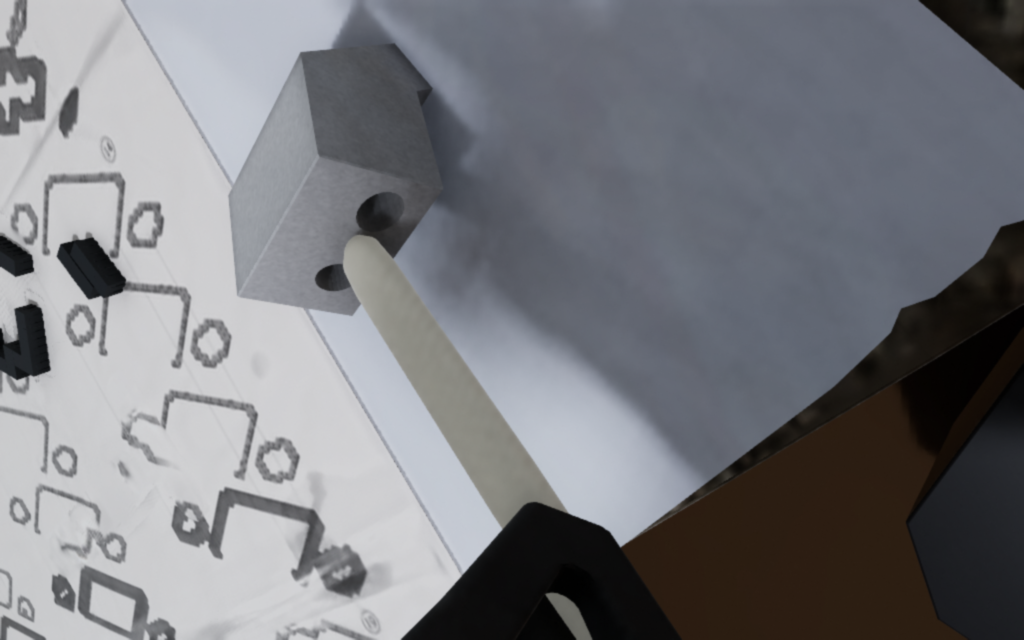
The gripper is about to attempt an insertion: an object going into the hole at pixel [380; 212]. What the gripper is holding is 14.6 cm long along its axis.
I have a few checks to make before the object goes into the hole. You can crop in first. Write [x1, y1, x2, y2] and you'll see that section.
[160, 120, 540, 500]
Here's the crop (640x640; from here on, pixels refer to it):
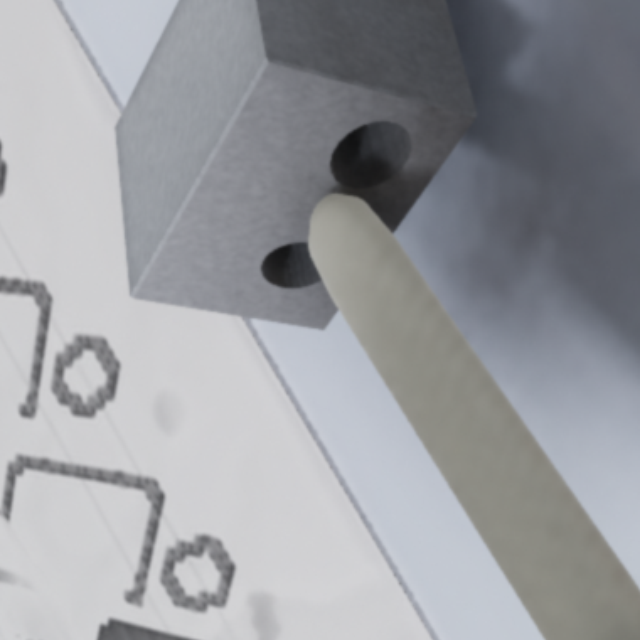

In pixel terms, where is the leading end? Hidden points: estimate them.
x=328, y=215

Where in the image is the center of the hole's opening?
x=371, y=155

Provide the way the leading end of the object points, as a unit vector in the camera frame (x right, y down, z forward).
[-0.47, -0.59, 0.65]

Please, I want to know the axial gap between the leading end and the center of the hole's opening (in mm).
2.1

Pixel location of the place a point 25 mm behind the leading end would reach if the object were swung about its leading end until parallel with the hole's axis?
x=357, y=365

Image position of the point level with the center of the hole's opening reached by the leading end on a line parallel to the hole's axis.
x=326, y=203

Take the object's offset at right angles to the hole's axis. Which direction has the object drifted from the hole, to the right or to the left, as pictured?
It has drifted to the left.

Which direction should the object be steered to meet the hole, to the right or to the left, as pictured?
It should be steered to the right.

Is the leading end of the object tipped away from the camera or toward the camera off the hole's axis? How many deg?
11.6° away

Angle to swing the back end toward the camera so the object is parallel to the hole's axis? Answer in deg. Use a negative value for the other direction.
-11.6

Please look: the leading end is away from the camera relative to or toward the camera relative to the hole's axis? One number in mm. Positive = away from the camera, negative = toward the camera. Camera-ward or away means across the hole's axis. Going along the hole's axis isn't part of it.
+7.8

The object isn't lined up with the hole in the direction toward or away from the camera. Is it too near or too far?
Too far

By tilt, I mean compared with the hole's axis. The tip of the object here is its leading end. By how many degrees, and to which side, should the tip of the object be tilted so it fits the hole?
14.7° to the right

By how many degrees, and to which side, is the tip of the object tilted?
14.7° to the left
